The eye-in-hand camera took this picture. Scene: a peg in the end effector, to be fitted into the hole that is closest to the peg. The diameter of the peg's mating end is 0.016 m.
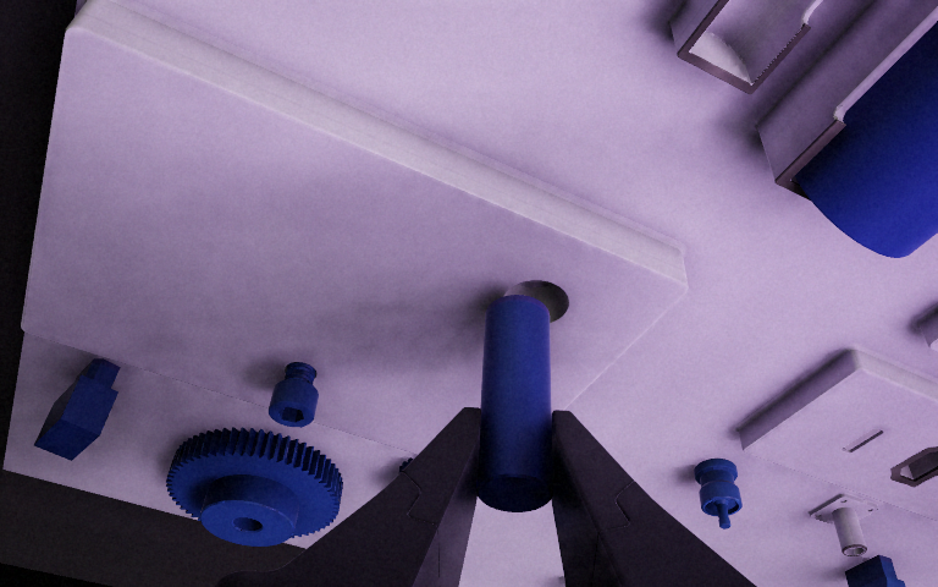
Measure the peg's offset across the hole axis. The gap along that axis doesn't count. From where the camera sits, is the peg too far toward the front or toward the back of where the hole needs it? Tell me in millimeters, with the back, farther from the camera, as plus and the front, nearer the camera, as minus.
-3.1 mm
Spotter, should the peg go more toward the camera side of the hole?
No
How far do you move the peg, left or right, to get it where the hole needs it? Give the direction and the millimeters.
4.5 mm right
